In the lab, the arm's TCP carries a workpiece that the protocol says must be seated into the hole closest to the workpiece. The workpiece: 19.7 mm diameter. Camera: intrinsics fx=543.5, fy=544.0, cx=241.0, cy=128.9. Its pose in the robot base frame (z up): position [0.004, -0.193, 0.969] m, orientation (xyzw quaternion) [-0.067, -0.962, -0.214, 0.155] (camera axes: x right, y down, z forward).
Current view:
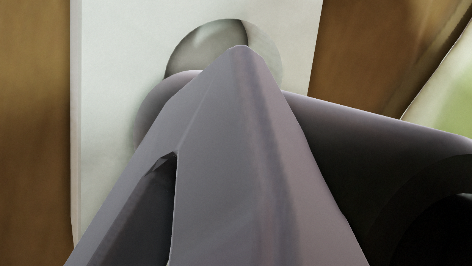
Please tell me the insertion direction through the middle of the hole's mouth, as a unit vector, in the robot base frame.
[0.00, 0.00, -1.00]
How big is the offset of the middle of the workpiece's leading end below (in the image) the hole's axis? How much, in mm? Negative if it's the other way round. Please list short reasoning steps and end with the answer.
Leading end at [189, 130], hole at [225, 80]
Gap along the axis ≈ 6.6 mm
Pushed straight in, it lands at [180, 114]
Its miss has a component of 28.9 px down in the image
Scale that way ≈ 5.44 px/mm
Offset = 28.9 / 5.44 = 5.3 mm
=> 5.3
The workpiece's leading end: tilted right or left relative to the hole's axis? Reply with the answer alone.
Left
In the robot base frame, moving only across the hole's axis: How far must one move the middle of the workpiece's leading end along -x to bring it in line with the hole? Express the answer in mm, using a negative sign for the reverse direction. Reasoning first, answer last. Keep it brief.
Move right ≈ 8.1 mm, along [-1.00, 0.07, 0.00]
Move down in the image ≈ -5.3 mm, along [0.07, 1.00, 0.00]
x: 8.1 × -1.0 + -5.3 × 0.07 = -8.5 mm
=> 8.5
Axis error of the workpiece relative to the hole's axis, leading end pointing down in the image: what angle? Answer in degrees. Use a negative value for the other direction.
11
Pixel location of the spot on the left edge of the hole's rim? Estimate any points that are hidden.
[163, 87]
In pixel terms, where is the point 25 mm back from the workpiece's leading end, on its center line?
[262, 169]
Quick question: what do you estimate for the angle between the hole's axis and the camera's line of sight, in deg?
26
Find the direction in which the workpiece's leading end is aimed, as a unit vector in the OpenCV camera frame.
[-0.43, -0.19, 0.88]
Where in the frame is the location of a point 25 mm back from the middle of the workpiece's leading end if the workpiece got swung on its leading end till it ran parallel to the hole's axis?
[239, 210]
